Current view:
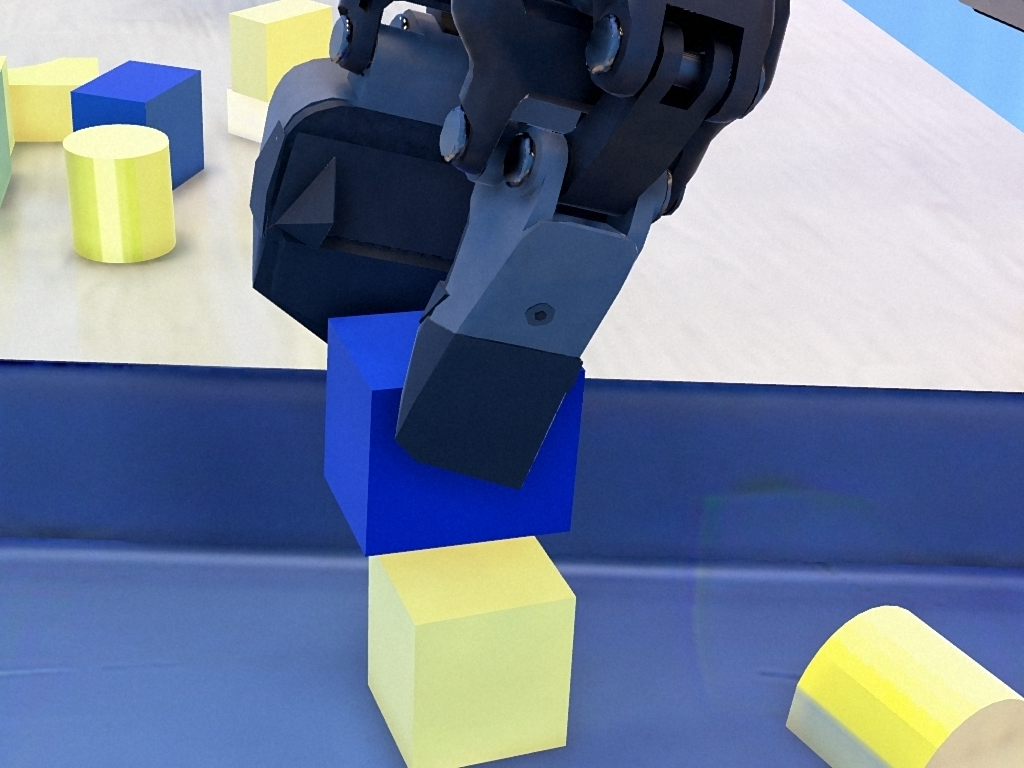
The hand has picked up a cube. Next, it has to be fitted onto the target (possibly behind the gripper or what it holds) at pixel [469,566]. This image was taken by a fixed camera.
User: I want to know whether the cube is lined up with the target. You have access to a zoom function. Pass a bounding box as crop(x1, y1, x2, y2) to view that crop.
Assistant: crop(190, 248, 710, 768)
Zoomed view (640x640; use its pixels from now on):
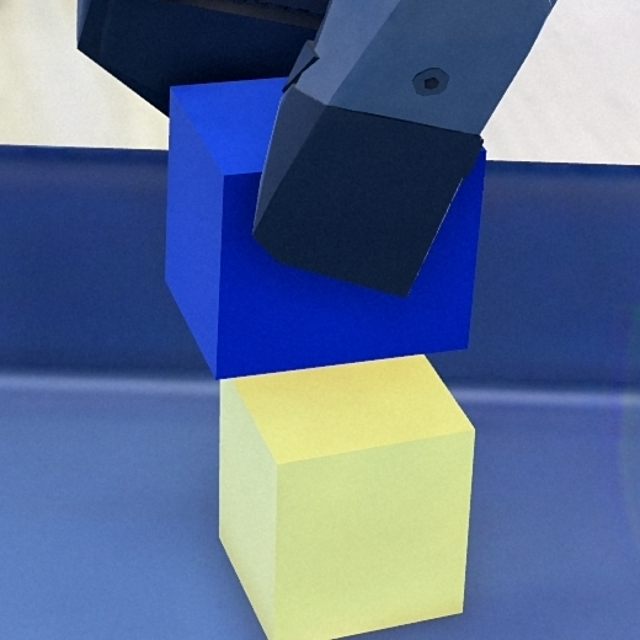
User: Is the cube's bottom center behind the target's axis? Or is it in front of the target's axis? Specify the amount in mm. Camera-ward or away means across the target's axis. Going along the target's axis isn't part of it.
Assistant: Behind, 3.6 mm
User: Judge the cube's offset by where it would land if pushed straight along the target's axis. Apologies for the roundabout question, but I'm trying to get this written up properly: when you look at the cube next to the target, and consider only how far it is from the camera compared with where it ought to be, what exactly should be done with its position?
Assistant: Move it closer to the camera
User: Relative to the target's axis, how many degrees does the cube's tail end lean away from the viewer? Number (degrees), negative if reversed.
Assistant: 0
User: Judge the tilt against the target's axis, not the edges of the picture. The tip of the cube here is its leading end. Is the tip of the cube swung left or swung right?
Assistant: It's swung left.
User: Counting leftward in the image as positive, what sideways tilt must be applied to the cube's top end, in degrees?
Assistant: 2°
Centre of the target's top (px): (344, 392)
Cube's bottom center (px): (313, 313)
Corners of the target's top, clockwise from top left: (217, 357), (405, 327), (476, 429), (276, 463)
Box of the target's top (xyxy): [217, 327, 476, 463]
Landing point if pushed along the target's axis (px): (311, 377)
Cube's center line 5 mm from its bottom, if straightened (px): (314, 282)
